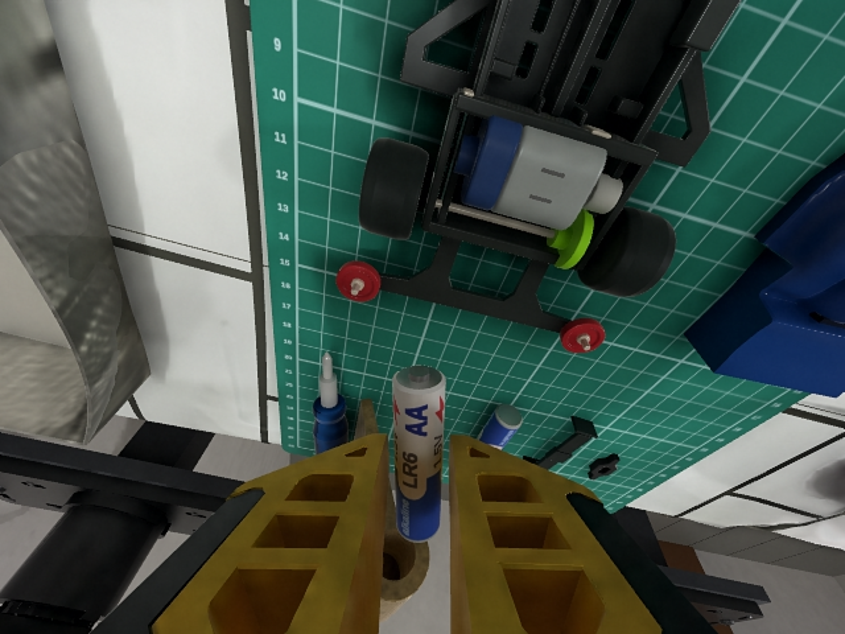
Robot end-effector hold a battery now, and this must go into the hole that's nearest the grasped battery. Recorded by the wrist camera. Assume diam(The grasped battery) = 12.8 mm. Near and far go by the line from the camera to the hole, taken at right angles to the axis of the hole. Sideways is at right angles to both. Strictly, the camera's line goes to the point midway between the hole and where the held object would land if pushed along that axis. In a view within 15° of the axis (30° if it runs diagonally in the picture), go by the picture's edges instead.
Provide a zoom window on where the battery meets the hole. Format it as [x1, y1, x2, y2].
[320, 390, 560, 630]
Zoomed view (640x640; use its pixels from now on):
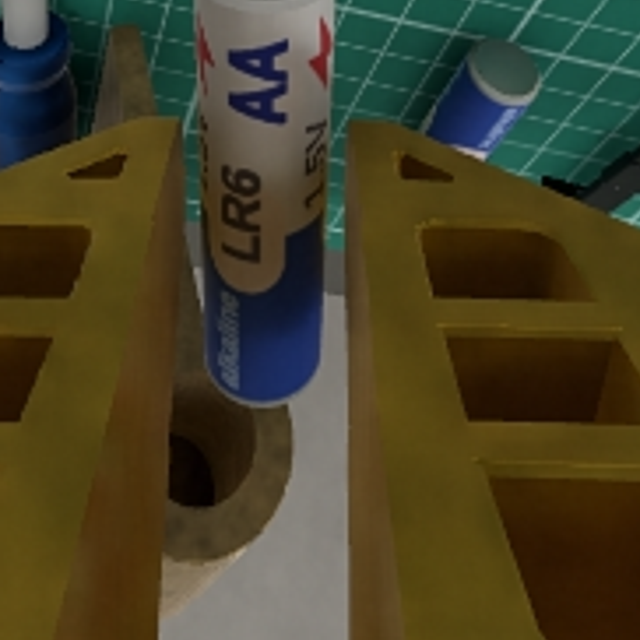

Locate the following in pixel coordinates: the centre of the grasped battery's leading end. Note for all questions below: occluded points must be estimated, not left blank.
x=262, y=356

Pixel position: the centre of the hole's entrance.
x=199, y=435

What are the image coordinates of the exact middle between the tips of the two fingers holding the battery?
x=265, y=148

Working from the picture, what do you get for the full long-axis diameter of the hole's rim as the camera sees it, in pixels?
138 px

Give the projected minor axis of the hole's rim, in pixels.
113 px

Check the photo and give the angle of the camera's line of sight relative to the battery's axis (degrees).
37°

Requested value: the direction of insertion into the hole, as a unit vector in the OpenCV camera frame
[-0.23, 0.74, 0.64]

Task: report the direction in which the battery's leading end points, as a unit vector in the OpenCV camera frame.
[-0.01, 0.93, 0.36]

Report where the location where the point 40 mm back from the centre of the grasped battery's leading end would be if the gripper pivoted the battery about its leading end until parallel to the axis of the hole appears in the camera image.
x=370, y=187

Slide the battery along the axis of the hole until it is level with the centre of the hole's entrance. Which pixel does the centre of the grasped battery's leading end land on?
x=212, y=435

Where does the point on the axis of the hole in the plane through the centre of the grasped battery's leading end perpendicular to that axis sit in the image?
x=247, y=356

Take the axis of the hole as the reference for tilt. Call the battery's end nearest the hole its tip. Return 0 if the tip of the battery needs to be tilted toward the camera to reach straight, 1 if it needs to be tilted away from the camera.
1

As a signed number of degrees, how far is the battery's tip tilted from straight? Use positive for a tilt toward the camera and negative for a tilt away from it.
+11°
